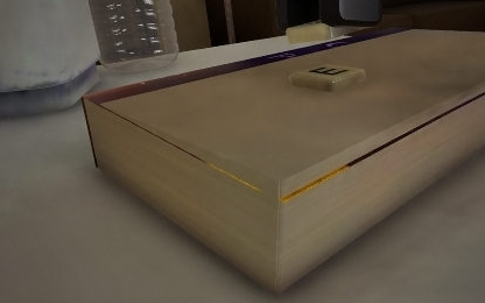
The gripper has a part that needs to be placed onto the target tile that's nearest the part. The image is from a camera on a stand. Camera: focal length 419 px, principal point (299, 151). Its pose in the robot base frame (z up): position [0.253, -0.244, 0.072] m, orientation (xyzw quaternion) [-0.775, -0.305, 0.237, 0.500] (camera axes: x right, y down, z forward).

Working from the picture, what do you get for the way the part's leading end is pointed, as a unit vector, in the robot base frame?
[0.13, 0.07, -0.99]
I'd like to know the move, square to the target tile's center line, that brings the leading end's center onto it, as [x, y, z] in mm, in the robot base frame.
[0.1, -0.4, 0.0]
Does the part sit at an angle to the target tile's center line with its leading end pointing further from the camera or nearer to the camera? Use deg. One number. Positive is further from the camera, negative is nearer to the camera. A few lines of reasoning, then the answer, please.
If it were straight, the part would be seen about 82° from end-on
It's seen about 85° from end-on
Its top leans 85 - 82 = 3° further from the camera, so its leading end points nearer to the camera
=> -3
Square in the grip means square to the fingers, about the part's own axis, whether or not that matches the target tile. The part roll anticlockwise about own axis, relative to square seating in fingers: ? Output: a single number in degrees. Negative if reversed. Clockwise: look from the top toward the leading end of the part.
3
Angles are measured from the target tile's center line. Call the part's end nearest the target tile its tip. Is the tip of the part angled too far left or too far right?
Too far right
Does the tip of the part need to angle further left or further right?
Further left
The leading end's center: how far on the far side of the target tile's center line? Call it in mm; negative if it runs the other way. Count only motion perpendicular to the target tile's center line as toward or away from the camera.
0.4
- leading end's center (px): (326, 36)
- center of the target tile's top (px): (327, 71)
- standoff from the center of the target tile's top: 11.4 mm
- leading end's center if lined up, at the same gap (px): (325, 36)
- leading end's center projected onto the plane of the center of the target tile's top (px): (327, 70)
